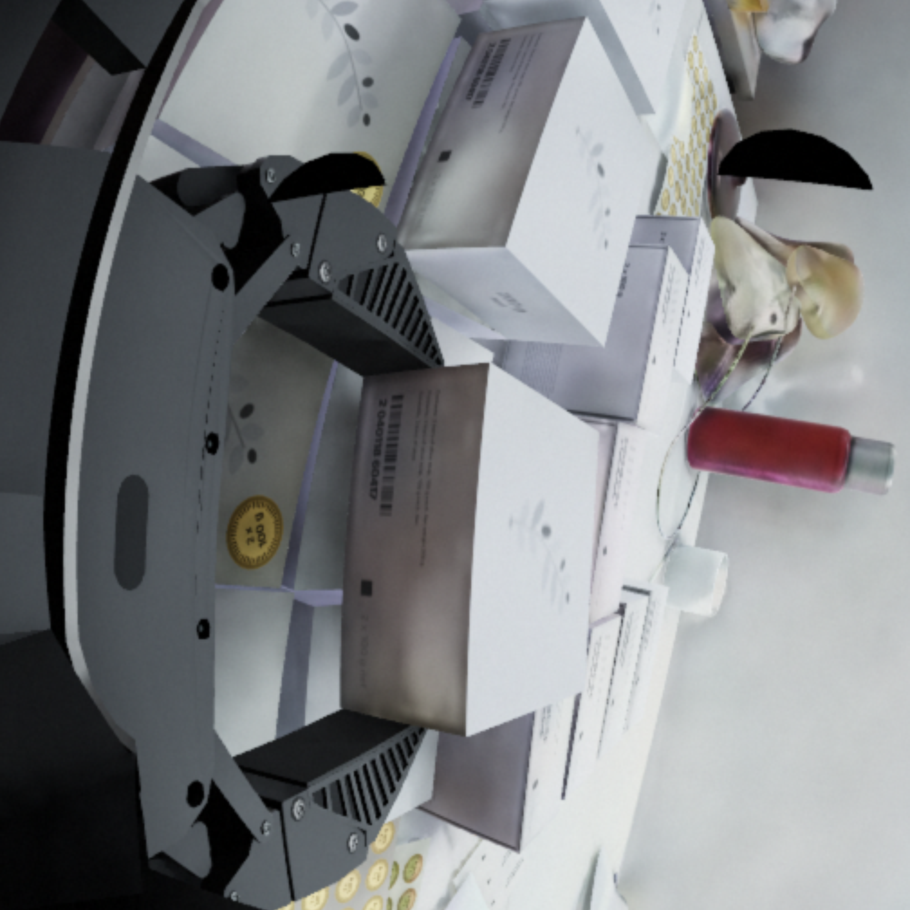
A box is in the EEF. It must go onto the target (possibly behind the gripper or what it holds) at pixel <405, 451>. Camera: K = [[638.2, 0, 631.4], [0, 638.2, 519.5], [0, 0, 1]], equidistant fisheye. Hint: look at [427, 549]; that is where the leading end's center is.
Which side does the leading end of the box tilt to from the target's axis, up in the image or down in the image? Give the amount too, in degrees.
9.2 degrees down
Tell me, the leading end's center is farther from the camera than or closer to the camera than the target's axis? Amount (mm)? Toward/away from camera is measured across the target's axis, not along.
5 mm farther
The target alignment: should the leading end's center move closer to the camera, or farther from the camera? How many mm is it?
5 mm closer
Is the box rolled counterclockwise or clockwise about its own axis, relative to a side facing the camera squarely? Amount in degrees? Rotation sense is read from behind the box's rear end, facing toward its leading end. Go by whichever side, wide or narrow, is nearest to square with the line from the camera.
1.5 degrees clockwise
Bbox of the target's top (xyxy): [292, 273, 494, 591]
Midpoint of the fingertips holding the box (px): [421, 544]
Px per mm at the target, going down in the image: 2.7
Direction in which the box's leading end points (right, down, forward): [-0.95, -0.02, 0.30]
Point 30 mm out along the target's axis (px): [472, 463]
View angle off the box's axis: 54.2 degrees
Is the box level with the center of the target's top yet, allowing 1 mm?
No
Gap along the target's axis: 16 mm
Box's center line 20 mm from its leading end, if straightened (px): [473, 561]
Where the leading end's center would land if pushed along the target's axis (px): [394, 540]
